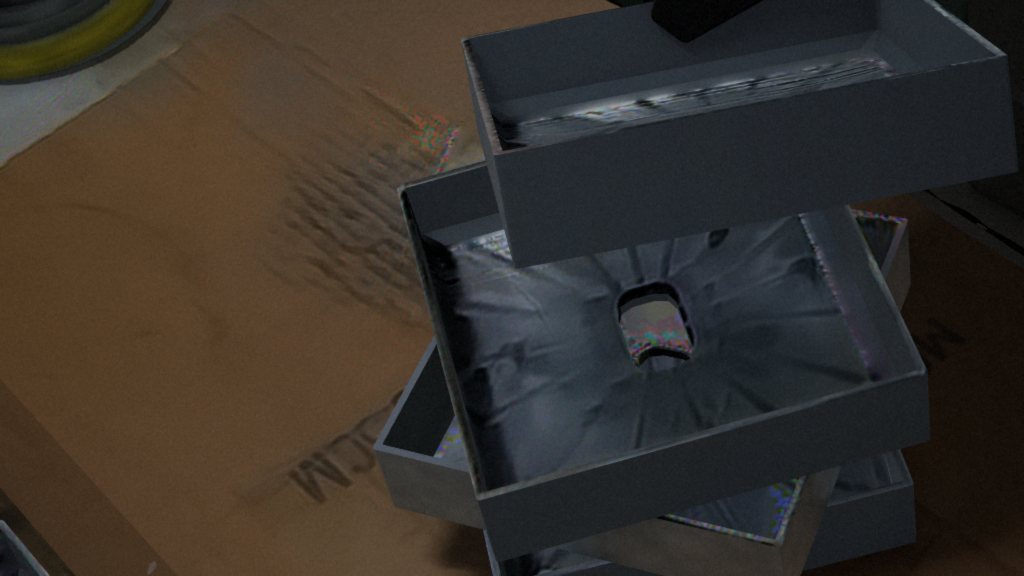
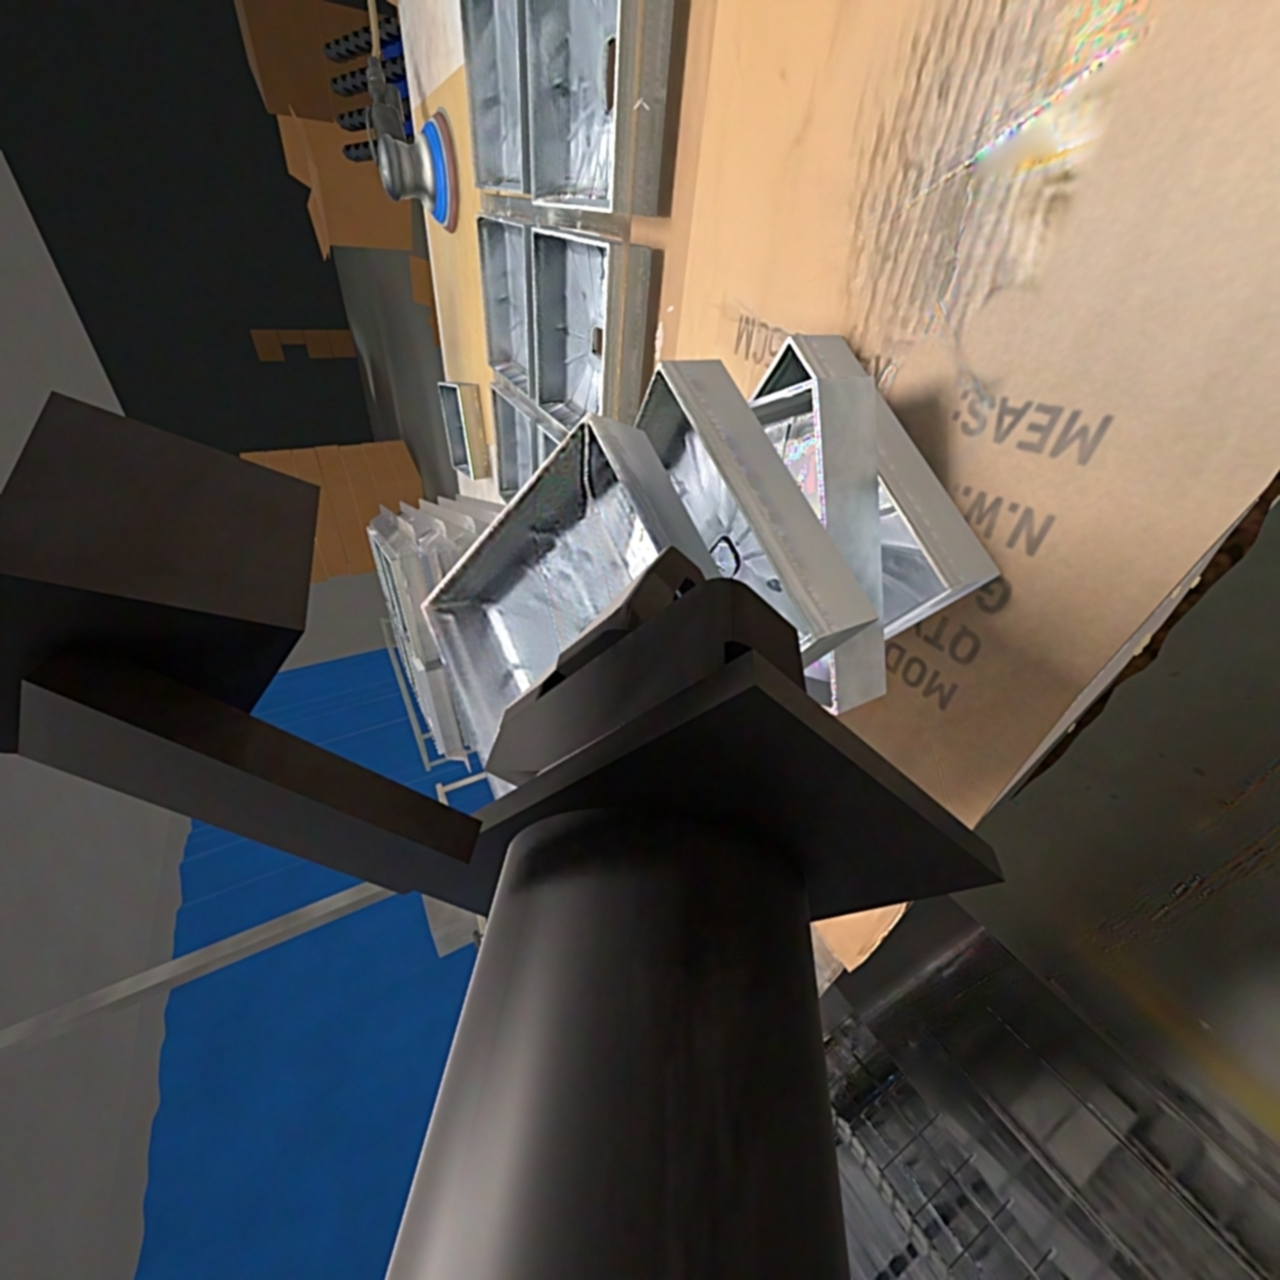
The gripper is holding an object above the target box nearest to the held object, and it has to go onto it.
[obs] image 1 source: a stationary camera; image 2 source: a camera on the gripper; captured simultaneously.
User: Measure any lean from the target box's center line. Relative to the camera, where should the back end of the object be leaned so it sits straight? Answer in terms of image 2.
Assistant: Away from the camera
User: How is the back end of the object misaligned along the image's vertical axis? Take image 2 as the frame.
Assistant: Tilted up
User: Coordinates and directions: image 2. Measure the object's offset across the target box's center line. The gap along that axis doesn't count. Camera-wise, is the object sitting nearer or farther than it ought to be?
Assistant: nearer
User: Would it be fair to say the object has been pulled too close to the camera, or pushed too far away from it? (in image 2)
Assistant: pulled
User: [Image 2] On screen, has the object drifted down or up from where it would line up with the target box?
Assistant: Down
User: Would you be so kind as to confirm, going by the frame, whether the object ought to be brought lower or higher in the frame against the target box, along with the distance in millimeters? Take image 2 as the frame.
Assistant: Higher, 27 mm
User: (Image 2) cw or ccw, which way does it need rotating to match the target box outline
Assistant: ccw
